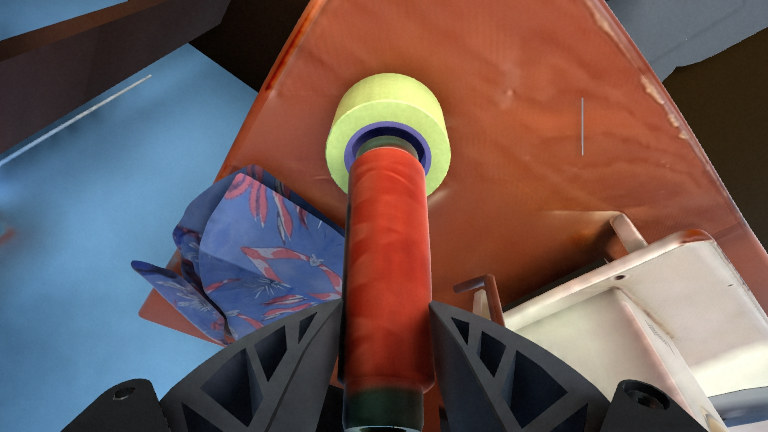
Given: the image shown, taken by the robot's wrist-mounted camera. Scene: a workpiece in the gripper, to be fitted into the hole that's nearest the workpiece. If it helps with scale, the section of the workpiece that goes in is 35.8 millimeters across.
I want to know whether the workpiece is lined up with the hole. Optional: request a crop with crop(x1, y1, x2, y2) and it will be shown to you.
crop(210, 2, 640, 432)
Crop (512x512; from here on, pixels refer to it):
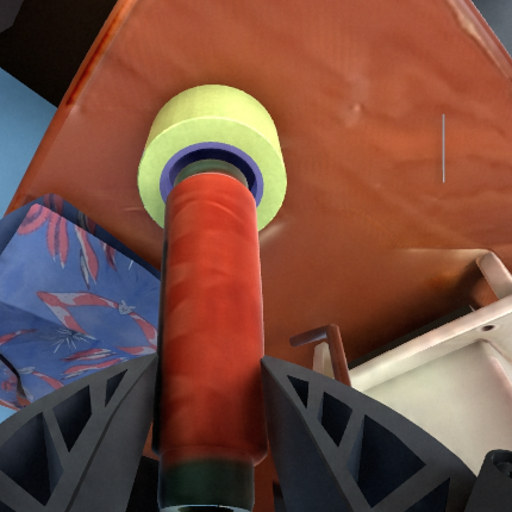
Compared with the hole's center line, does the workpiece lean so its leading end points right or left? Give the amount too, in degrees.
left, 1°
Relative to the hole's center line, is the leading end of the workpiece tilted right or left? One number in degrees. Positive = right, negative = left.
-1
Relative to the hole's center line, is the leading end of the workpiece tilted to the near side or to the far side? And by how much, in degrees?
near side, 7°
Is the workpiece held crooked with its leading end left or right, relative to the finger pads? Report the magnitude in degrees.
right, 1°
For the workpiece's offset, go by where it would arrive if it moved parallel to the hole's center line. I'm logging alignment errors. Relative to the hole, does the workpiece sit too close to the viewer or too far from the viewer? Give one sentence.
It sits too close to the viewer.
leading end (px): [210, 190]
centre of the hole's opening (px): [211, 189]
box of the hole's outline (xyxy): [165, 148, 257, 224]
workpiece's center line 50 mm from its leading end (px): [208, 285]
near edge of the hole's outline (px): [213, 147]
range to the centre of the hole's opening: 17.5 cm
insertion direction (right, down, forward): [0.03, -0.67, 0.74]
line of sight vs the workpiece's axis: 40°
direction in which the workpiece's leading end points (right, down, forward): [0.02, -0.76, 0.65]
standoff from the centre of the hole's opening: 4.0 mm
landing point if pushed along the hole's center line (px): [210, 184]
